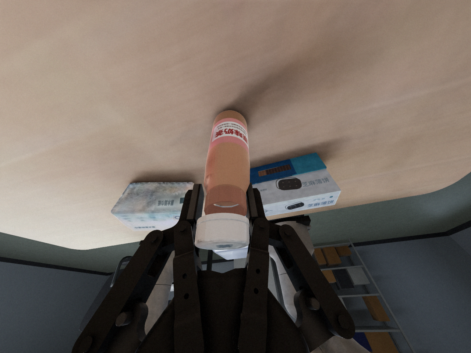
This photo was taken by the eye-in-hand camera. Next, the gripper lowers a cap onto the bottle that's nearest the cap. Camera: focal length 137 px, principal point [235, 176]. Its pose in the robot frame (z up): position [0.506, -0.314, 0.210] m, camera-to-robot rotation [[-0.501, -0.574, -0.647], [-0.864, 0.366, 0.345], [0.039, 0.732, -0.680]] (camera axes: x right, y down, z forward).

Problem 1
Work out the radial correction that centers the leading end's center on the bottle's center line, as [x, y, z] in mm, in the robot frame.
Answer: [1.1, -3.0, 0.0]

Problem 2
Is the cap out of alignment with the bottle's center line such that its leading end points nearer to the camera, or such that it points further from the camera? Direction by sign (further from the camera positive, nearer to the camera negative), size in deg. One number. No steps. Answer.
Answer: -7

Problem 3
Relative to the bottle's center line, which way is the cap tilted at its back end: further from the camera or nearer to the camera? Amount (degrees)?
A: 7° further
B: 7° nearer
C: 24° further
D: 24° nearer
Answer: A

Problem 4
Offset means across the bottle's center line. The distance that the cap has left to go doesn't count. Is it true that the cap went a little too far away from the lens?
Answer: Yes

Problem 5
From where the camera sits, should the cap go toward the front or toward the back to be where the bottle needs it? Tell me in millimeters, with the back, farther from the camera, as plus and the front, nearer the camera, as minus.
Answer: -2.6 mm

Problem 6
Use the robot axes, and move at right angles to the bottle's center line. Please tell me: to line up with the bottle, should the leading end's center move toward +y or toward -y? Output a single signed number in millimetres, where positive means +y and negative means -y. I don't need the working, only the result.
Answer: -3.0

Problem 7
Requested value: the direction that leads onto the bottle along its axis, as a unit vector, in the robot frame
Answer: [0.00, 0.00, -1.00]

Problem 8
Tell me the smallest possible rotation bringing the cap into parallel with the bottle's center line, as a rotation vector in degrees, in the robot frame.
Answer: [4, 6, 0]

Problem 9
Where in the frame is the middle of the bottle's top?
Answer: [225, 212]

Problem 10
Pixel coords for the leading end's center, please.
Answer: [223, 222]

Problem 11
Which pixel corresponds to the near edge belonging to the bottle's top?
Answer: [226, 201]

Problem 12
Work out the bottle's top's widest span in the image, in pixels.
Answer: 43 px

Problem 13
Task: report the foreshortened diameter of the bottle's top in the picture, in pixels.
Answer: 21 px

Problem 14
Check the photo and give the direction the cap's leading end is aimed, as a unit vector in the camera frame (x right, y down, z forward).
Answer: [-0.03, -0.81, 0.58]

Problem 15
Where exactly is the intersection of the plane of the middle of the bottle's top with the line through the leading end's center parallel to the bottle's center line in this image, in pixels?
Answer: [223, 214]
